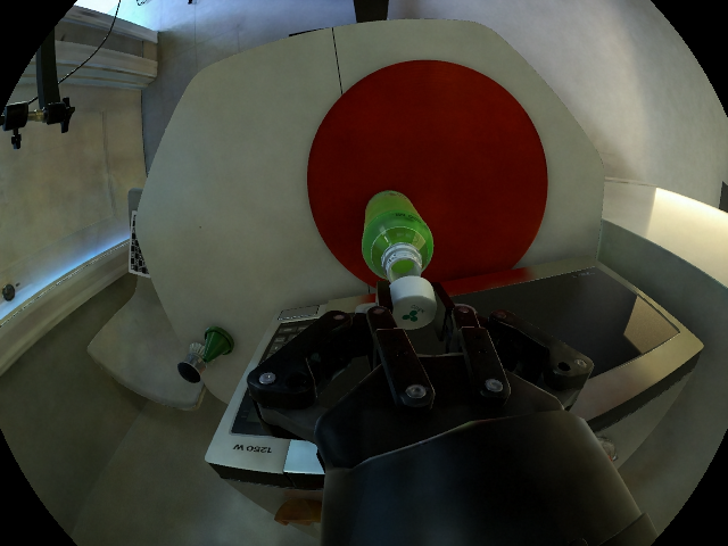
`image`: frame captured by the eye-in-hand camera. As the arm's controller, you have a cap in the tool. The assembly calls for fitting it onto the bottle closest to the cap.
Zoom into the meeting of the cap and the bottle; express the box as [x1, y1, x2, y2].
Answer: [340, 230, 460, 350]
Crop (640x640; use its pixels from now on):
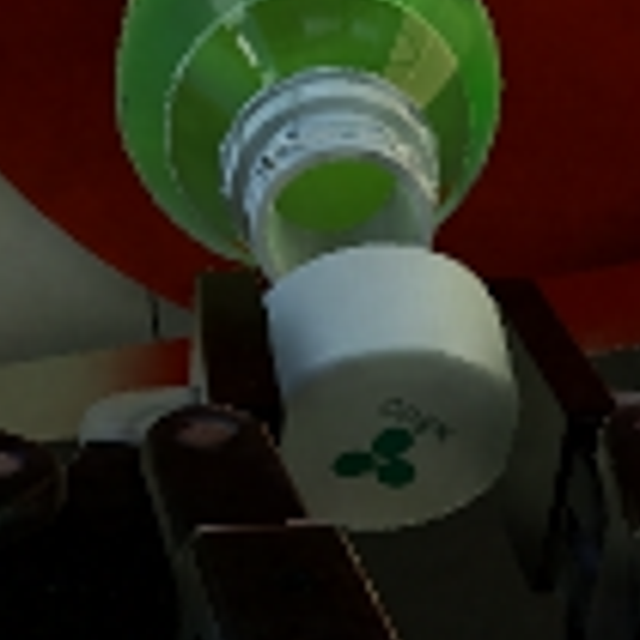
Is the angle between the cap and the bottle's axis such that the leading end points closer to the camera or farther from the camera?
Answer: closer
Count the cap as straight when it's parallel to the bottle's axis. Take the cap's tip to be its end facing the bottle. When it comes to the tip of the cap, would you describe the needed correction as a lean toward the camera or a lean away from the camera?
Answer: Away
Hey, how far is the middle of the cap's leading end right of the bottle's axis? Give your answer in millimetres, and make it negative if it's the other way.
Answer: +0.3
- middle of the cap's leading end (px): (371,338)
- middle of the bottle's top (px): (343,231)
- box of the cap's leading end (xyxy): [242, 238, 497, 426]
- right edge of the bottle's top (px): (434,209)
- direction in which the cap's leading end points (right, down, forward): [0.01, -0.62, 0.78]
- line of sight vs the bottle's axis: 25.6°
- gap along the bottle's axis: 30.0 mm
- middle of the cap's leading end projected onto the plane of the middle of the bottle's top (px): (345,230)
